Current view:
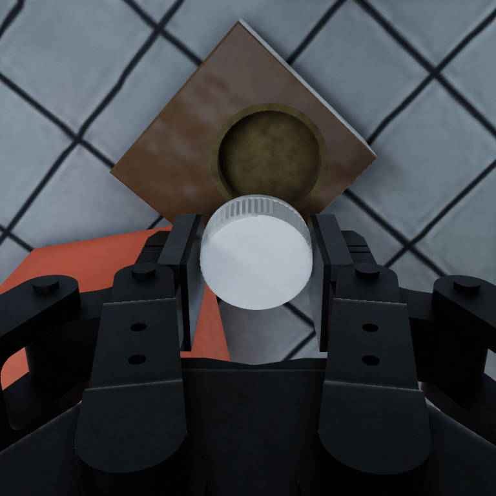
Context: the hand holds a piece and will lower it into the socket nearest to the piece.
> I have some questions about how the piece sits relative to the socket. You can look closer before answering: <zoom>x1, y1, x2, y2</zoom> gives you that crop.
<zoom>100, 100, 390, 390</zoom>
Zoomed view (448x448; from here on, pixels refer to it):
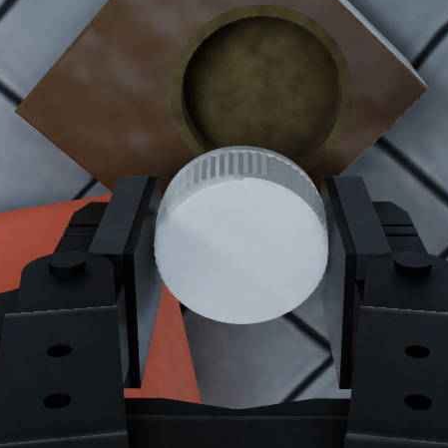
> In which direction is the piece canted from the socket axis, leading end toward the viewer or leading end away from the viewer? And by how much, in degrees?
6° toward
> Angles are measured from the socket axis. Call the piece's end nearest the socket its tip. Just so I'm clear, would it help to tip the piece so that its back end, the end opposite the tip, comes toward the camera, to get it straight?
Yes
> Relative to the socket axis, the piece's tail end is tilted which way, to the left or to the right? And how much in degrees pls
0°
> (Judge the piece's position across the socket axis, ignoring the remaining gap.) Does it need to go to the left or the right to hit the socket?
right
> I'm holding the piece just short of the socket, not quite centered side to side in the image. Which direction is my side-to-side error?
Leftward.
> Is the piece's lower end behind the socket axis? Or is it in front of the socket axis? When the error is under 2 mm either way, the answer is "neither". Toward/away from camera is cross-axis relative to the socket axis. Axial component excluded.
behind
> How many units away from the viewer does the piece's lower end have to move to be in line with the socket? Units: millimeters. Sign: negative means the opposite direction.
-17
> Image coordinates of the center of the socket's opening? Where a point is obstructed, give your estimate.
(261, 97)
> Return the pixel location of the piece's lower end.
(241, 220)
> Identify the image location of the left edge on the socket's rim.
(181, 99)
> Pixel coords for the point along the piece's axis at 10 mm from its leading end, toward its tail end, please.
(241, 248)
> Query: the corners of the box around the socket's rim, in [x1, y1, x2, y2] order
[181, 16, 341, 172]
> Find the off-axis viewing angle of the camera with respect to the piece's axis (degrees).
28
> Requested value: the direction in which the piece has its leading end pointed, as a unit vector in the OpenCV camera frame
[0.01, -0.48, 0.88]
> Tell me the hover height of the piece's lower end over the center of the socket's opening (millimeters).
21
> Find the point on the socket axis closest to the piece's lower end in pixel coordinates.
(263, 129)
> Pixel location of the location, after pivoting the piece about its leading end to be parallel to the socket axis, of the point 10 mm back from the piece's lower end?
(241, 243)
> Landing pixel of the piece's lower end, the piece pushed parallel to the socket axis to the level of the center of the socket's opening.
(241, 179)
